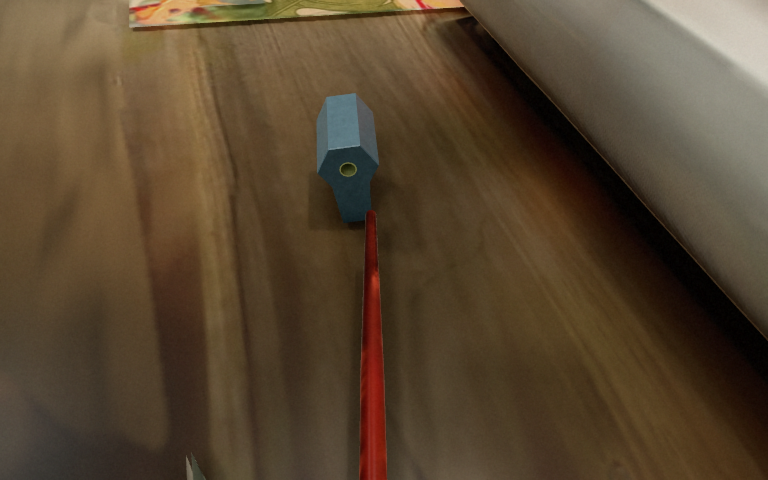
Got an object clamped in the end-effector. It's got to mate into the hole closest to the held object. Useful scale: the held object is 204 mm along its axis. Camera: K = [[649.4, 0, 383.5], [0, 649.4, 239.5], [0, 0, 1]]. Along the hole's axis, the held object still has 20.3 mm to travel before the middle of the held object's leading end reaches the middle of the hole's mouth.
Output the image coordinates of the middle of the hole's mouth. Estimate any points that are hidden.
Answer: [348, 169]

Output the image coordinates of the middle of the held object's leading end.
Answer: [370, 212]

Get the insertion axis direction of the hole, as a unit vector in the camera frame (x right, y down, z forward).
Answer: [-0.08, -0.70, 0.71]

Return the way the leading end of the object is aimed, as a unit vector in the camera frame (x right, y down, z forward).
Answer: [-0.01, -0.70, 0.71]

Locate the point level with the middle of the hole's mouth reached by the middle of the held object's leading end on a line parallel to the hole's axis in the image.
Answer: [367, 173]

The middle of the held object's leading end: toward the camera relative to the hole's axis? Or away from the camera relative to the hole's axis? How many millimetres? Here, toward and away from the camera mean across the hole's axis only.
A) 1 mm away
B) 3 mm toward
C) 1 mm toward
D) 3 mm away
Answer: D

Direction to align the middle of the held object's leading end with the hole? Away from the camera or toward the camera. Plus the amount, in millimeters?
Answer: Toward, 3 mm

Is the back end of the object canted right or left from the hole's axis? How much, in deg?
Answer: Left, 4°

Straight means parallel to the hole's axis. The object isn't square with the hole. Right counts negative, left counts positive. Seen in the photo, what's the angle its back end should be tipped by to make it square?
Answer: -4°

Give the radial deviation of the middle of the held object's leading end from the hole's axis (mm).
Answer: 7 mm
